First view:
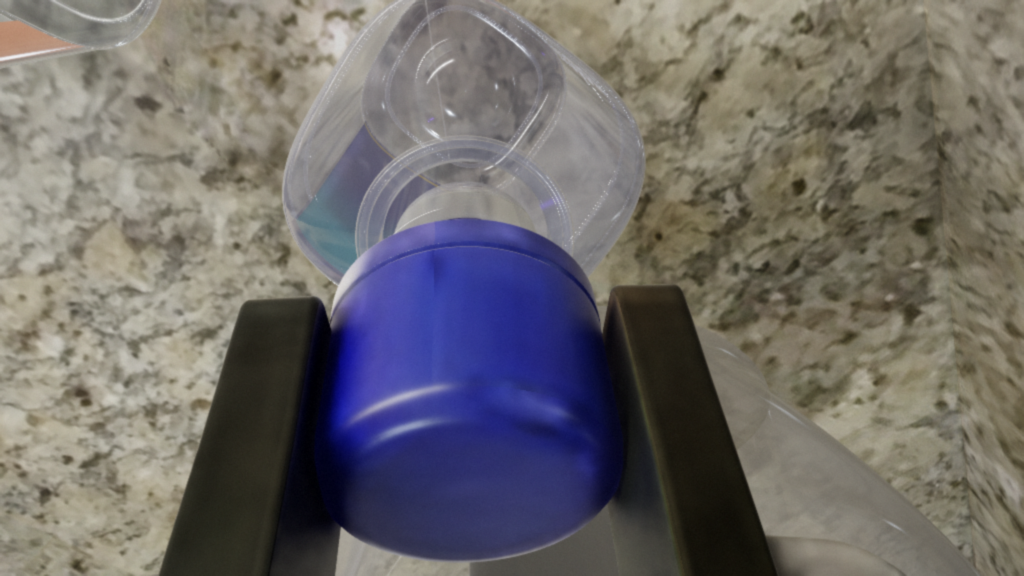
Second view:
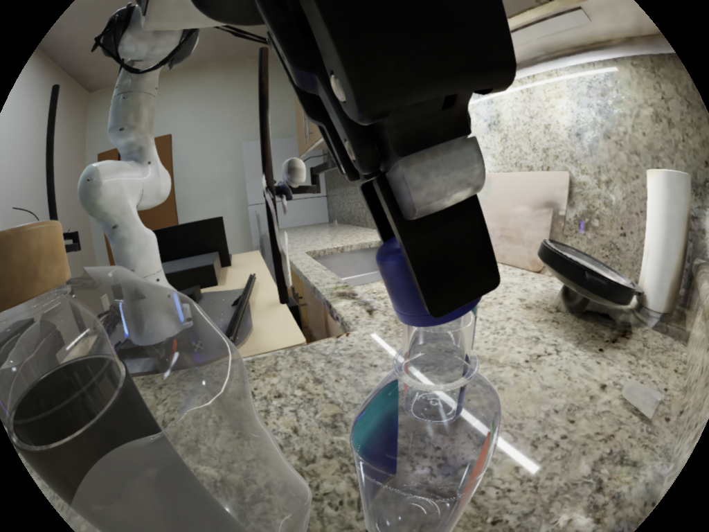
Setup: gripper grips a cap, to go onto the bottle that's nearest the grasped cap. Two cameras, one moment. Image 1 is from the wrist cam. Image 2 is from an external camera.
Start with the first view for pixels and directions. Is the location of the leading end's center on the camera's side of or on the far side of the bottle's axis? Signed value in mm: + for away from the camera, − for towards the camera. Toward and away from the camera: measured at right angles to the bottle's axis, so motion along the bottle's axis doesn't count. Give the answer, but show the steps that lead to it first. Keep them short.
The first view: leading end at [466, 321], bottle at [466, 299]
The second view: leading end at [439, 299], bottle at [438, 315]
Let g be the gap along the axis, d the offset away from the first view's camera, and s the offset to the right in the first view
s ≈ -0.1 mm
In the first view it looks 2.7 mm out along the axis: 0.43 g + 0.9 d = 2.7
In the second view it looks 5.5 mm out along the axis: 0.9 g - 0.15 d - 0.41 s = 5.5
Solving: g = 6.1 mm, d = 0.1 mm
Answer: +0.1

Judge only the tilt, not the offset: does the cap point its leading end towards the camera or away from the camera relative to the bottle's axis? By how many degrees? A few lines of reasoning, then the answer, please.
Leading end at [466, 321]
20 mm back along its center line: [469, 469]
If it were straight, that would be at [466, 422]
The difference has a component of 53.3 px away from the camera
At about 8.64 px/mm, that's 53.3 / 8.64 = 6.2 mm
Its tail end leans asin(6.2 / 20) = 18° that way, so its leading end points towards the camera
Answer: 18 degrees towards
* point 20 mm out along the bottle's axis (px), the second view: [439, 258]
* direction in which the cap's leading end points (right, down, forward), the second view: [0.38, 0.89, 0.26]
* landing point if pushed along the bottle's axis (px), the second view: [438, 315]
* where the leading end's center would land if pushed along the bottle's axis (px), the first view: [466, 299]
